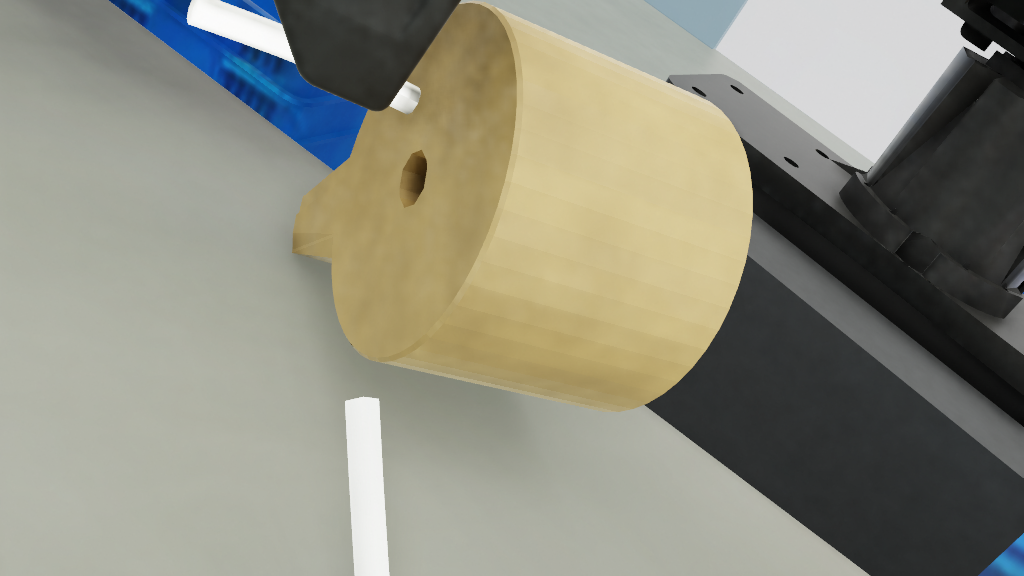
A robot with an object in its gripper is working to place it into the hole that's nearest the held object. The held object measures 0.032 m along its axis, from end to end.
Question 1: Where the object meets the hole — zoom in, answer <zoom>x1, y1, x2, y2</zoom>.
<zoom>210, 0, 570, 360</zoom>
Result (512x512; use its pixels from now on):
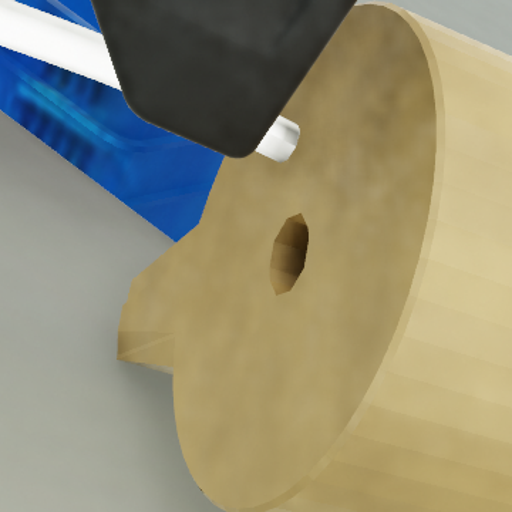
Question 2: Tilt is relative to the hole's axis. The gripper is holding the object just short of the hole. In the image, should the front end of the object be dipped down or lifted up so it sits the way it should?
up
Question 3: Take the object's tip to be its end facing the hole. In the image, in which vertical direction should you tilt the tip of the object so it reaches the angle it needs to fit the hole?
Up
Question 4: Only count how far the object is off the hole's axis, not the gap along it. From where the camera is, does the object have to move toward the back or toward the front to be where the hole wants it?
back
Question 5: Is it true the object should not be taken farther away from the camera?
No
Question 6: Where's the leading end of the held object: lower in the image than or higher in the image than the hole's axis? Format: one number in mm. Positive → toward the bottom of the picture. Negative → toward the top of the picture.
-10
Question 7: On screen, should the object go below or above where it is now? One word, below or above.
below
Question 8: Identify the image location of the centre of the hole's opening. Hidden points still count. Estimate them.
(288, 254)
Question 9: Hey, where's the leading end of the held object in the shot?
(291, 144)
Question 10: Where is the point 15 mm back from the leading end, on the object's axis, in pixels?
(149, 84)
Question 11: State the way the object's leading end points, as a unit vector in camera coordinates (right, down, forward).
[0.82, 0.28, 0.51]
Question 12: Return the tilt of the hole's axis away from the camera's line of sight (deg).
65°
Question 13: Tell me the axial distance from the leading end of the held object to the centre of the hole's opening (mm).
5 mm
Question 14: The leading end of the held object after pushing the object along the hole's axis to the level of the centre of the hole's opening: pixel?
(334, 160)
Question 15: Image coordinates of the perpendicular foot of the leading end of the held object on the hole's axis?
(245, 240)
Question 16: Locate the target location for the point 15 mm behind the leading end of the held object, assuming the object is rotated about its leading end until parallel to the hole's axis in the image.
(148, 91)
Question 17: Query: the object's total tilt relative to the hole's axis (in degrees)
3°
